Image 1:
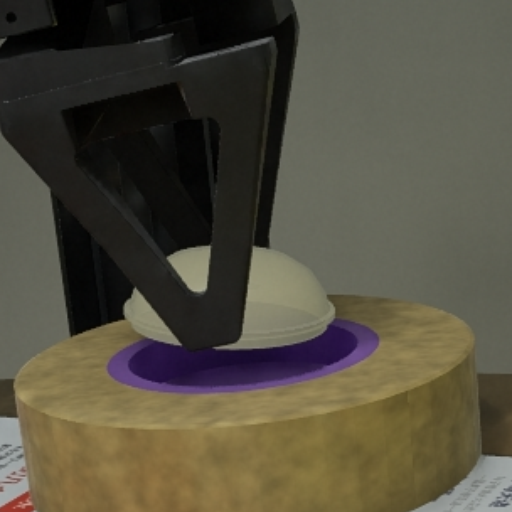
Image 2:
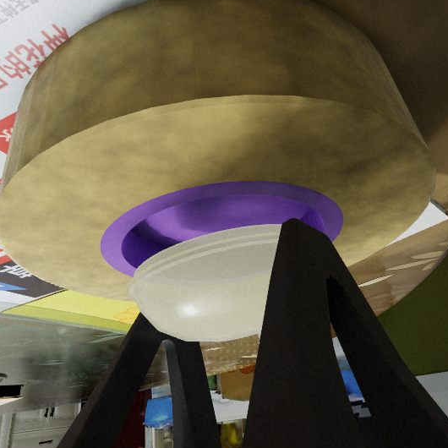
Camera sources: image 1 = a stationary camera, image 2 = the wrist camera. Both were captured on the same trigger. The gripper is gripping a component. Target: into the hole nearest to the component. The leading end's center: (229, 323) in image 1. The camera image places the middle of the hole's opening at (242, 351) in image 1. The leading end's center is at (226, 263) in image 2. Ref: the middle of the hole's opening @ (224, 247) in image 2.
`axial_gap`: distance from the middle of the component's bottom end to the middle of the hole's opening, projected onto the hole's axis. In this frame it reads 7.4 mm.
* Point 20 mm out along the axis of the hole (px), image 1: (235, 280)
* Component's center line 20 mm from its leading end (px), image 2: (242, 332)
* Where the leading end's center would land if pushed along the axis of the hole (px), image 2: (224, 240)
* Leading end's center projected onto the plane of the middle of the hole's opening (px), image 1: (232, 348)
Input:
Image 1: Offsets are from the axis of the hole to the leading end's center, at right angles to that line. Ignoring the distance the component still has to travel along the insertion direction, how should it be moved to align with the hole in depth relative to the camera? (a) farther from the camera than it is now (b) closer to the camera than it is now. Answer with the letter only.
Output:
b
